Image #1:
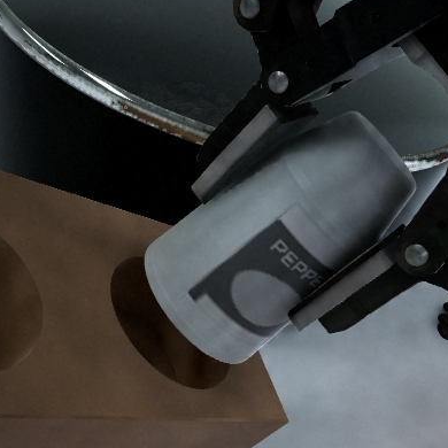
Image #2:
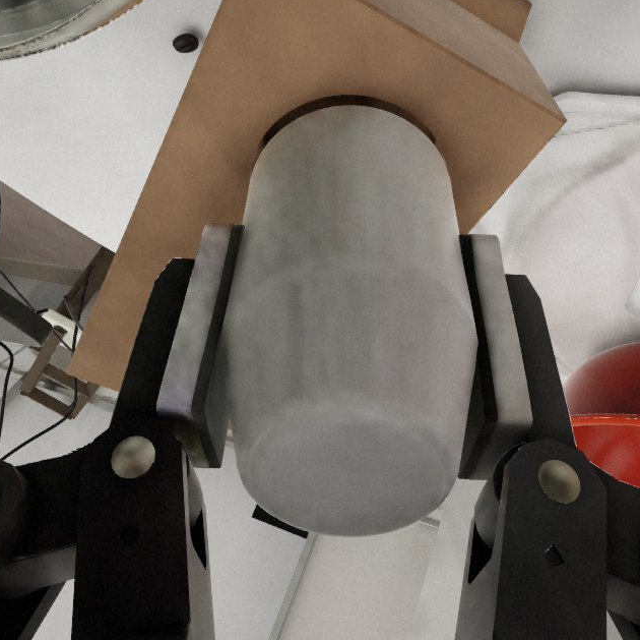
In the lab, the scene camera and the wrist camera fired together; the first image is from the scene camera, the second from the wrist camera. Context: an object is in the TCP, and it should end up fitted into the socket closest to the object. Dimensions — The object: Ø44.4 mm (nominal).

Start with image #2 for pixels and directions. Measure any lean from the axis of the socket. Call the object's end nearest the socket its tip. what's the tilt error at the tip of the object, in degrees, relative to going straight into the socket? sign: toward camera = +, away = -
-5°
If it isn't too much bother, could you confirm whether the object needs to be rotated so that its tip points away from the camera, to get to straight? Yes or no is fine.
No
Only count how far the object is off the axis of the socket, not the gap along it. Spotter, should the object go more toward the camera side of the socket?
No
